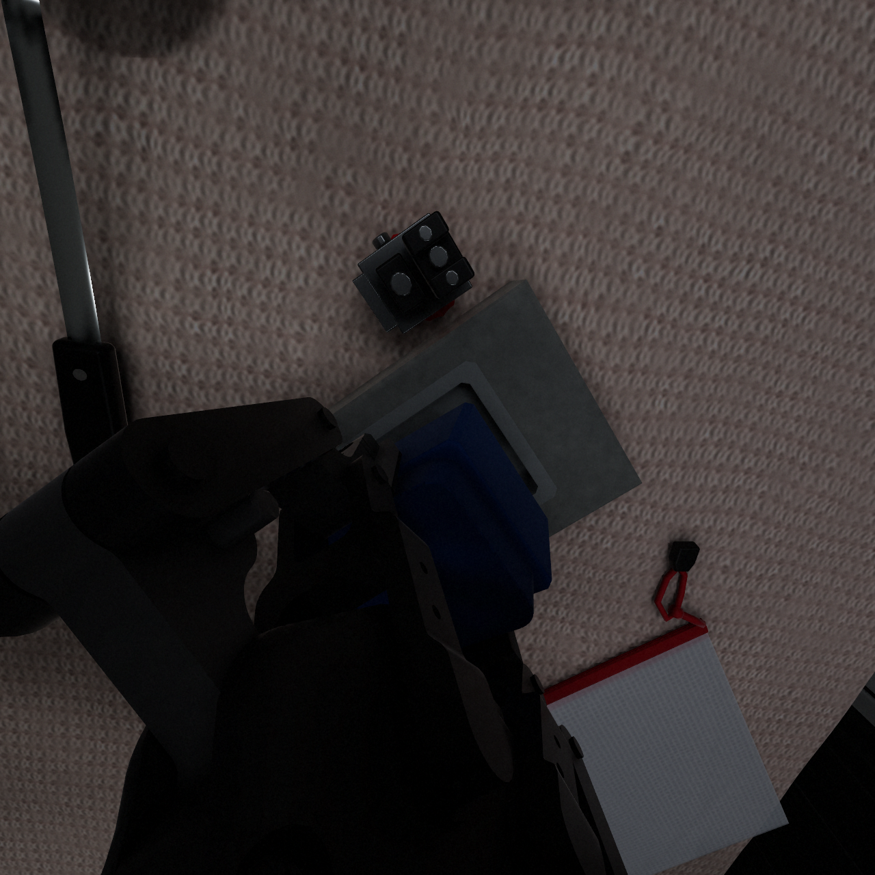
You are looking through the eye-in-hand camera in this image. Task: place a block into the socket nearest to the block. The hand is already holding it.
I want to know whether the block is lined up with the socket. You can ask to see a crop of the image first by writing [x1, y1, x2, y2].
[300, 270, 660, 630]
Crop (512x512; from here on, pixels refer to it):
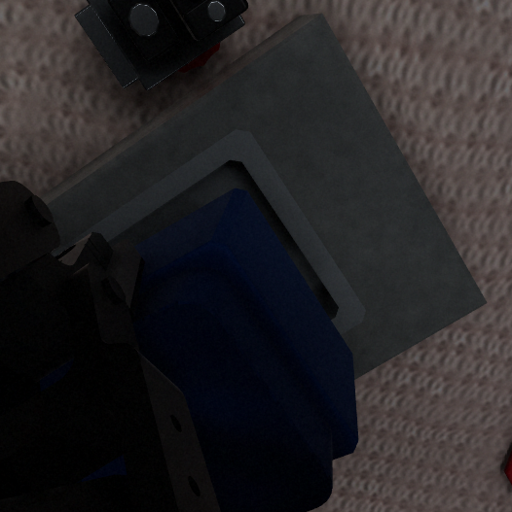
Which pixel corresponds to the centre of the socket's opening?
[205, 293]
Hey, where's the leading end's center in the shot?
[208, 320]
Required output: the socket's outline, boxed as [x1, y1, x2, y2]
[62, 154, 342, 412]
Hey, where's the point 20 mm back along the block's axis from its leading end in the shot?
[194, 359]
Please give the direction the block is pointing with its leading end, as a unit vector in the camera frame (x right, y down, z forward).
[0.20, -0.38, 0.91]
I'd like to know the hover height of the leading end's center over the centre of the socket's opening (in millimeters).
16.4 mm
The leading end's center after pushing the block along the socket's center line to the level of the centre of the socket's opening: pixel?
[205, 296]
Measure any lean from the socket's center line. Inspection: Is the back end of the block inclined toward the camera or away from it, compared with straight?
The back end is inclined 2° away from the camera.
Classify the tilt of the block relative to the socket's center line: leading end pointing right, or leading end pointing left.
Right
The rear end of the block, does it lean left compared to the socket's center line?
Yes
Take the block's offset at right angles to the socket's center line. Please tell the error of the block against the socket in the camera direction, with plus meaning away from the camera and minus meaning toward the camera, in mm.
+1.1 mm
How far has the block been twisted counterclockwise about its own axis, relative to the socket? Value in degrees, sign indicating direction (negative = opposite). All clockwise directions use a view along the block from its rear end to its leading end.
0
